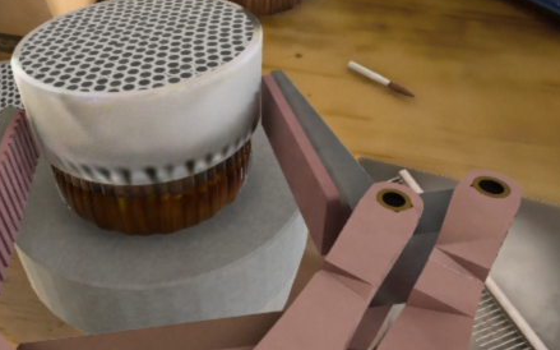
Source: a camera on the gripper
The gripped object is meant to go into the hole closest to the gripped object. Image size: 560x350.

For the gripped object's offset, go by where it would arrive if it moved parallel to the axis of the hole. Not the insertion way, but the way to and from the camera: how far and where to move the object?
8.3 mm farther from the camera
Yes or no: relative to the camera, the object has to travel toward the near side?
No
